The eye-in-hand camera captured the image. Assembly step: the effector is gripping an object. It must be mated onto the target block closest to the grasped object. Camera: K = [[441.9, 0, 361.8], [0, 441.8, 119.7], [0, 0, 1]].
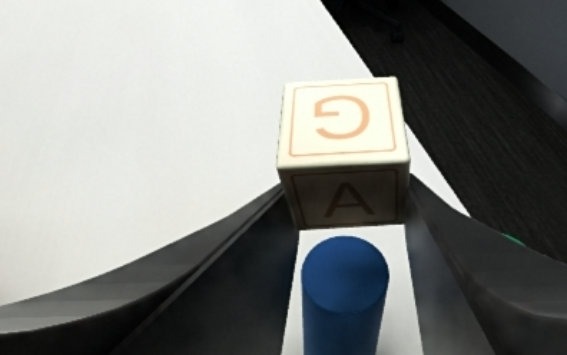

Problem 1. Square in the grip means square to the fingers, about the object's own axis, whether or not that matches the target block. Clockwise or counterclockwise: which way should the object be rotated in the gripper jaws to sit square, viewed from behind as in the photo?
Clockwise

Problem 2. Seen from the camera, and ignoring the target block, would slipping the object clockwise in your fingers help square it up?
Yes

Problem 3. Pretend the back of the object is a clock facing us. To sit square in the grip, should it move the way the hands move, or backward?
It should move the way the hands move, 2°.

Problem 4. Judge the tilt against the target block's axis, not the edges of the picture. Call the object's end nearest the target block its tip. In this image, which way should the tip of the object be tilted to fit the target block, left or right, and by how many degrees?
Left, 5 degrees

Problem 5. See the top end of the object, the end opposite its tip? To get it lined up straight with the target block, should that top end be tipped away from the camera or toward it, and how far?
Away from the camera, 10 degrees.

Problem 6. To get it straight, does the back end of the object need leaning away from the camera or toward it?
Away from the camera

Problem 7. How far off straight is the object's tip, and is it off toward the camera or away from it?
10°, away from the camera

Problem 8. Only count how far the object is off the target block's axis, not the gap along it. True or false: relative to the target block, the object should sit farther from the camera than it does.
False
